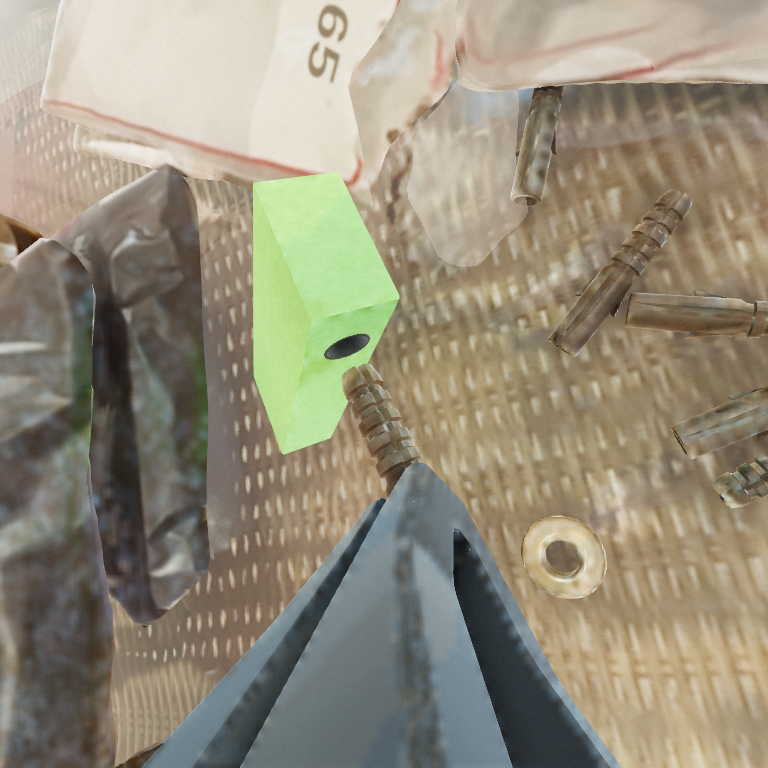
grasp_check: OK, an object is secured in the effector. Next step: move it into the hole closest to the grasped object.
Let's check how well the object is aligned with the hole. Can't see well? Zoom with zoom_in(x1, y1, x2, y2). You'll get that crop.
zoom_in(230, 260, 480, 510)
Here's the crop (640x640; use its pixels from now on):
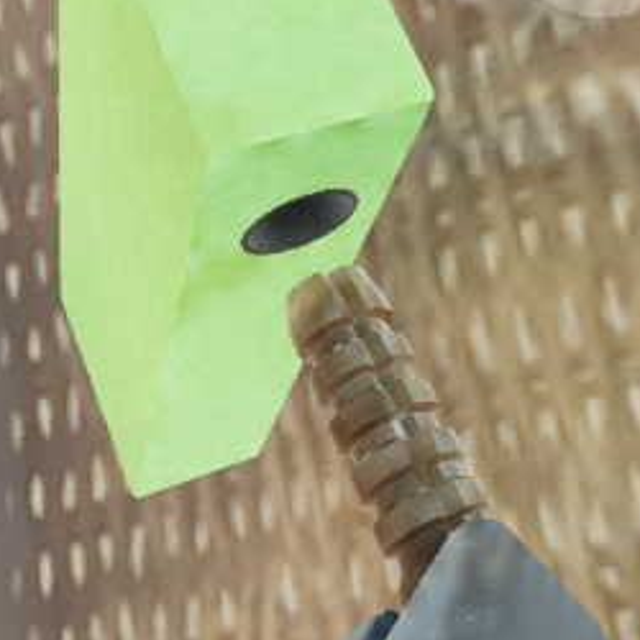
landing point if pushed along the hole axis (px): (290, 213)
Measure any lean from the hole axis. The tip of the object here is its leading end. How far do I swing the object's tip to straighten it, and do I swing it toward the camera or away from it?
5.6°, toward the camera
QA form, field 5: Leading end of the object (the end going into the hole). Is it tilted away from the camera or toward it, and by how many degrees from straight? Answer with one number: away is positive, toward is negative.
5.6°
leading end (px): (322, 285)
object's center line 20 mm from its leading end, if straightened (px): (414, 497)
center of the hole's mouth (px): (300, 223)
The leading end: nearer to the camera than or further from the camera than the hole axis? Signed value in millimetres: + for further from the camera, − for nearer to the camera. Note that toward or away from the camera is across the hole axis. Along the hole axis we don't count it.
-3.0
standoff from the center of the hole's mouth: 7.4 mm
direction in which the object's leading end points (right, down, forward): [-0.41, -0.83, 0.37]
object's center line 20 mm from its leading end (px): (419, 490)
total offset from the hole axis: 3.0 mm
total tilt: 5.8°
